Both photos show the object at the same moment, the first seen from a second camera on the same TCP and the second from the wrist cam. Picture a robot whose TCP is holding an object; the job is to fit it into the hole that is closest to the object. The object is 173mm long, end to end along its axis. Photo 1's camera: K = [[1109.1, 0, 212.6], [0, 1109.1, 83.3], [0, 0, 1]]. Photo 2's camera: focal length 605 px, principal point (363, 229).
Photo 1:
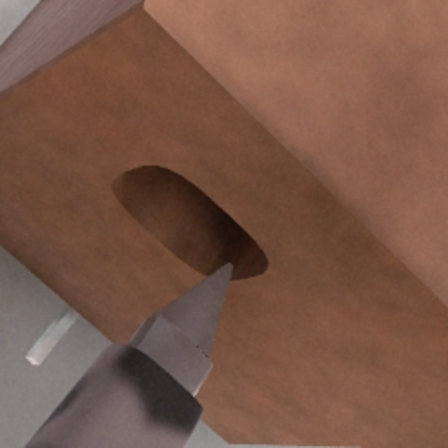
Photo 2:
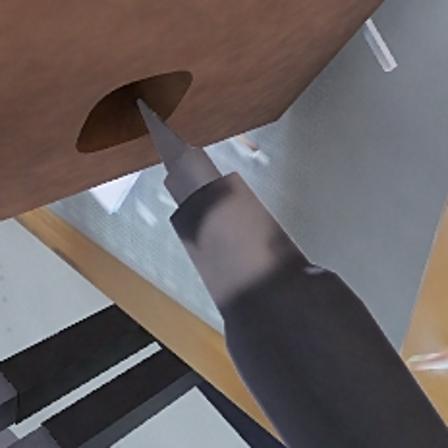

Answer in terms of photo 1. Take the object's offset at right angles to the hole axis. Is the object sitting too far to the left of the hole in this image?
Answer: No
